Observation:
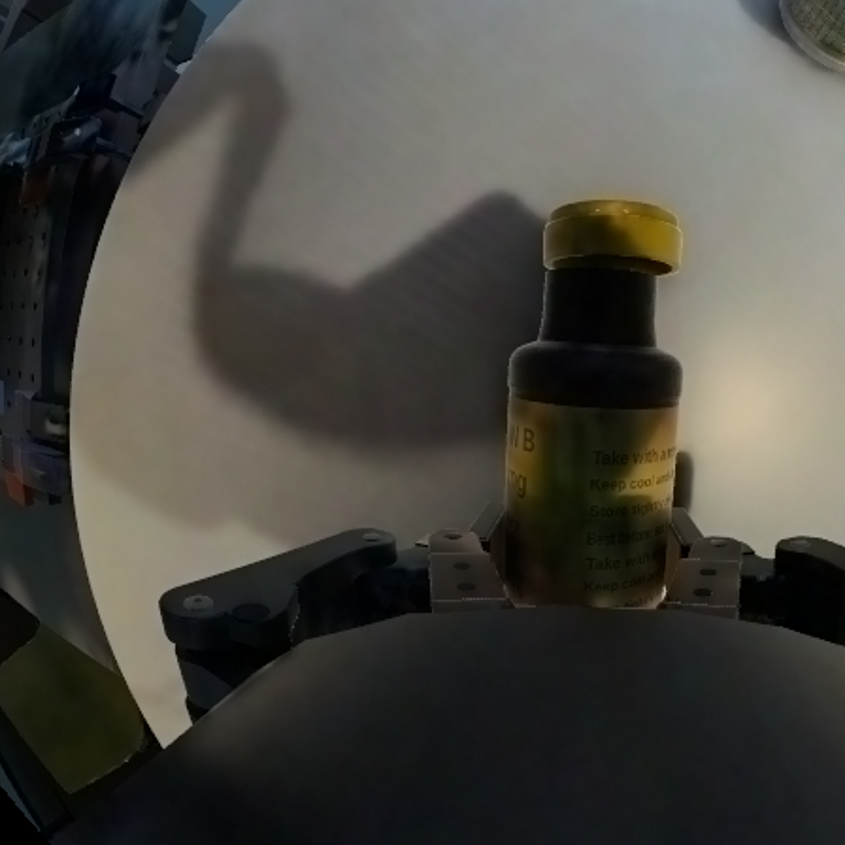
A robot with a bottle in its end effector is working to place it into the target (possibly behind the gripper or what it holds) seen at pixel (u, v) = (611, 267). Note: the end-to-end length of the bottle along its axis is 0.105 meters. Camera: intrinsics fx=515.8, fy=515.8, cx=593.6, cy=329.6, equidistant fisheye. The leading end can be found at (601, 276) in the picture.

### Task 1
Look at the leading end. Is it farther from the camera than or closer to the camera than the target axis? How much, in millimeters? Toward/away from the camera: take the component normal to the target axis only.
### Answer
Can't tell exactly from this view: probably between 9.0 mm closer and 4.0 mm farther. I'd look again from closer, or from another side.
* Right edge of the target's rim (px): (673, 270)

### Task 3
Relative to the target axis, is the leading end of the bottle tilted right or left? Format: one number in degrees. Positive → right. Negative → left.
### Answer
+1
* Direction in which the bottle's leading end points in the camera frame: [0.06, -1.00, 0.04]
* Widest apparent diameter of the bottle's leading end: 112 px
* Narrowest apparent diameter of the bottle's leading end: 16 px
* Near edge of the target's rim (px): (613, 255)

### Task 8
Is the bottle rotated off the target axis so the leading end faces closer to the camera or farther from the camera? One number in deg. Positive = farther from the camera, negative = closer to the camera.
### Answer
-1

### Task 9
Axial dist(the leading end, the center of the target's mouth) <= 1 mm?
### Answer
No
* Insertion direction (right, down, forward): [0.04, -1.00, 0.06]
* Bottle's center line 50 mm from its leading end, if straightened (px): (594, 451)
